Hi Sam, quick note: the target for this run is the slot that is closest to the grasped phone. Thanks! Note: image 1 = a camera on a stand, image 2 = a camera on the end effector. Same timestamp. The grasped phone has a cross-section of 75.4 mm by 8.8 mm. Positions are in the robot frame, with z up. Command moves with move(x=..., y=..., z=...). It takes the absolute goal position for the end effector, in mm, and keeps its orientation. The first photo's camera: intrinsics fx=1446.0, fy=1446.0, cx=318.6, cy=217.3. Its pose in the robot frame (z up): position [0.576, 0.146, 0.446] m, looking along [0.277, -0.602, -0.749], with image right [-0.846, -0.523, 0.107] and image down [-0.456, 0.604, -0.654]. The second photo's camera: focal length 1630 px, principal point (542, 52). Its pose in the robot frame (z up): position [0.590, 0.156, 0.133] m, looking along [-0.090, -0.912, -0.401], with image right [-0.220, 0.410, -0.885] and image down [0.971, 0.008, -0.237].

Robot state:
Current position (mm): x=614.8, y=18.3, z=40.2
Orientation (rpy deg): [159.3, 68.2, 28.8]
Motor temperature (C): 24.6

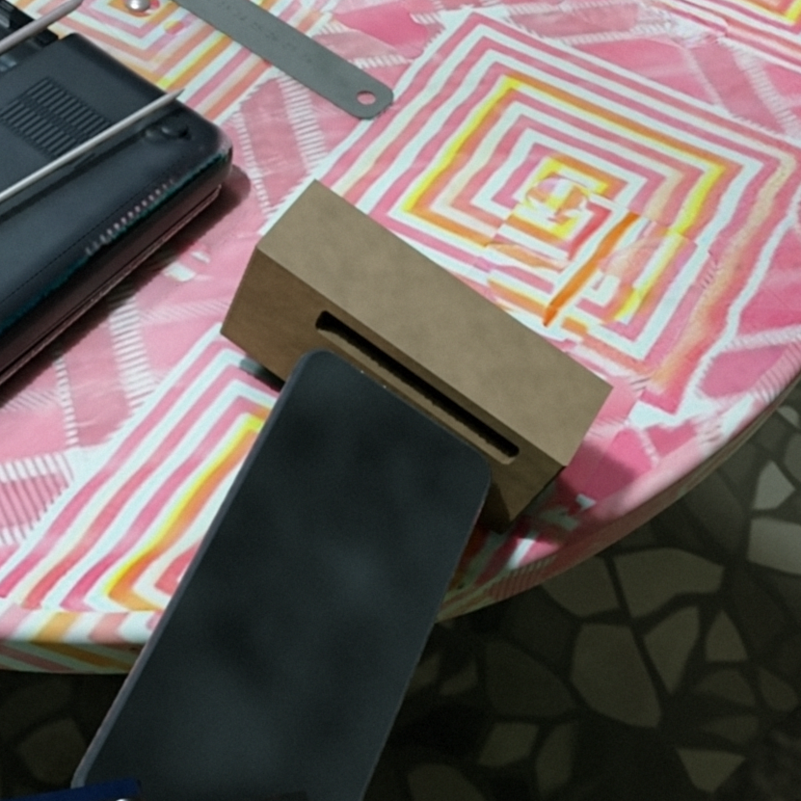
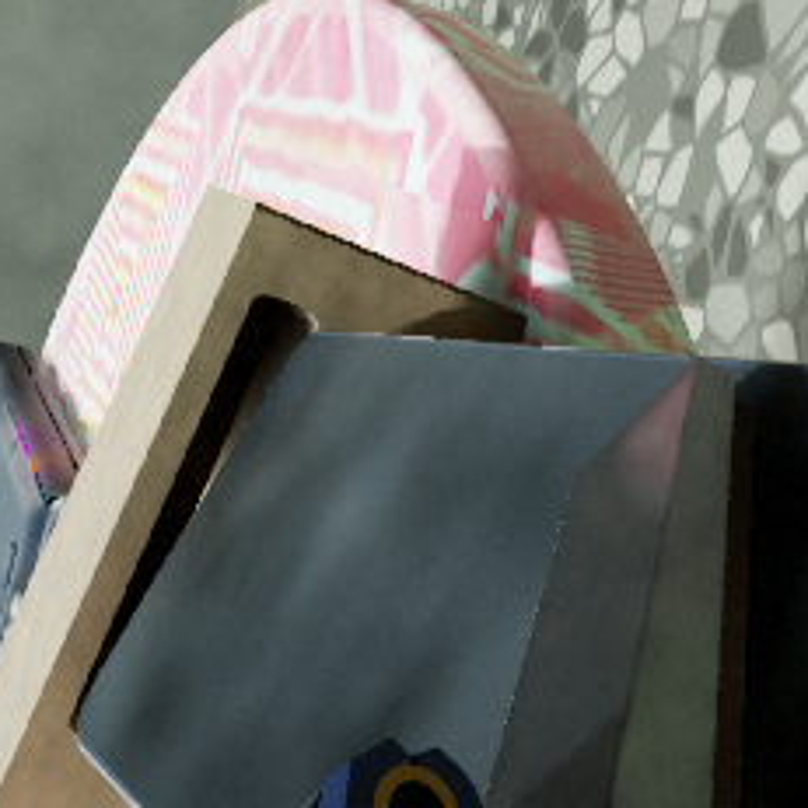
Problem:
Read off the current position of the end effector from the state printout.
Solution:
x=614.8, y=18.3, z=40.2
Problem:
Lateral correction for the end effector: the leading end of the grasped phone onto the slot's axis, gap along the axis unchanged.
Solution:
move(x=614.8, y=18.3, z=40.2)
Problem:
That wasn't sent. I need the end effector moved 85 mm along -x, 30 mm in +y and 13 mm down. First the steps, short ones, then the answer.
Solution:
Now at x=614.8, y=18.3, z=40.2
Move by x=-85.0, y=30.0, z=-13.0
x: 614.8 - 85.0 = 529.8
y: 18.3 + 30.0 = 48.3
z: 40.2 - 13.0 = 27.2
=> move(x=529.8, y=48.3, z=27.2)
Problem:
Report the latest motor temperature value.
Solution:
24.6 C
